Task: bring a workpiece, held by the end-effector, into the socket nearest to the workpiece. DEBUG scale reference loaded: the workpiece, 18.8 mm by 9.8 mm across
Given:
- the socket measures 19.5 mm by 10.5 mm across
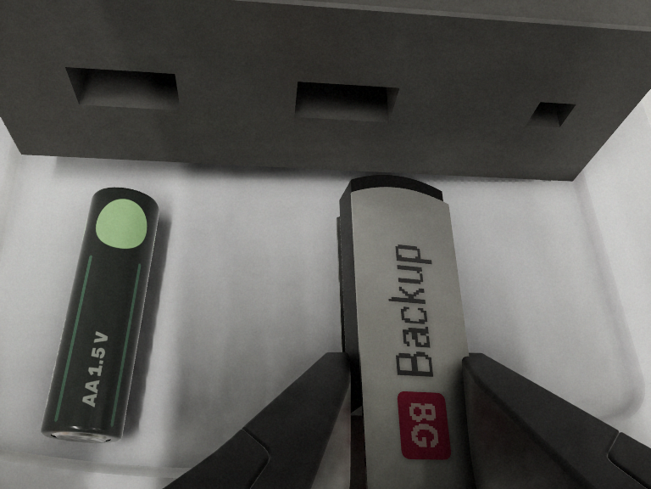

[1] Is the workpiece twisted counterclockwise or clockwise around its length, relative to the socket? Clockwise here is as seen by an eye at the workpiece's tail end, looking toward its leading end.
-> clockwise

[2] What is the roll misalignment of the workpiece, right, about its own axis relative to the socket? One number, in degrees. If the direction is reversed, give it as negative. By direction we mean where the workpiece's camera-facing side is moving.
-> 10

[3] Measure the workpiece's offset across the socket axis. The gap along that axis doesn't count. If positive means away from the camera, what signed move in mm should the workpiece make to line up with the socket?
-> -5.2 mm

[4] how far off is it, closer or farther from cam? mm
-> farther, 5.2 mm

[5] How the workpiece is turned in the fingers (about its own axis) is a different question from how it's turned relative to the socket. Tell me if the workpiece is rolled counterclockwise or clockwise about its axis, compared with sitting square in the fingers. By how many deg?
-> 17° clockwise
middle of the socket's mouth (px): [345, 102]
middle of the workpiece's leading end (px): [389, 186]
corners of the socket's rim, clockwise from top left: [297, 81], [399, 87], [389, 122], [294, 116]
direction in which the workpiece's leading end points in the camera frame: [-0.03, -0.89, 0.46]
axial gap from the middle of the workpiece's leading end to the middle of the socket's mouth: 16.5 mm
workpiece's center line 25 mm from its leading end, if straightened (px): [398, 309]
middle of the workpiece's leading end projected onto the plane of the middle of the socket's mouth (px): [384, 116]
